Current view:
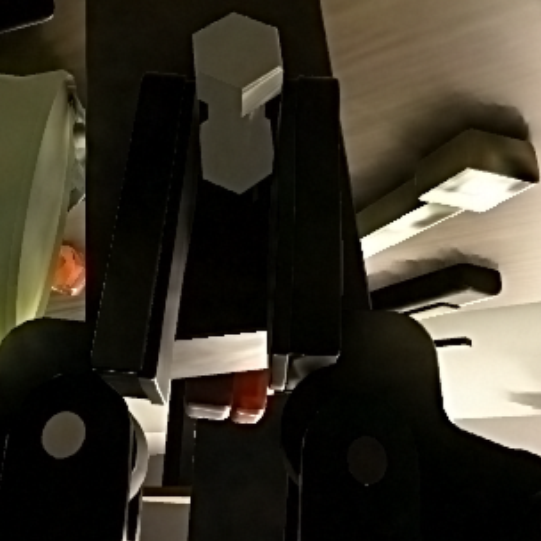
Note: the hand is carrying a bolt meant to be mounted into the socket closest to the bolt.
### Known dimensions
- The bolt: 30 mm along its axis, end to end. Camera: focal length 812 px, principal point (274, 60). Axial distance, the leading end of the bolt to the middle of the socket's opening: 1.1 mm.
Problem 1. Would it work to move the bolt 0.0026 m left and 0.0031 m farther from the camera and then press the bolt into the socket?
No. That move goes the wrong way. Swing the bolt's rear end 2° closer to the camera, pivoting on its leading end. Shift the bolt 0.0026 m left and 0.0031 m closer to the camera. Then push it straight in.
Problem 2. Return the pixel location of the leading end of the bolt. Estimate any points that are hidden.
(236, 158)
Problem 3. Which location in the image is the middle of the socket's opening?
(219, 181)
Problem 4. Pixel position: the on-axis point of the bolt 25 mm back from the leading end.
(237, 70)
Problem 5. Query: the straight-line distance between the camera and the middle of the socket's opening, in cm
12.2 cm
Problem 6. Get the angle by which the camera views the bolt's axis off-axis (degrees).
25°
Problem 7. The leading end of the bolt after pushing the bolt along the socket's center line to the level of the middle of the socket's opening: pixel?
(236, 161)
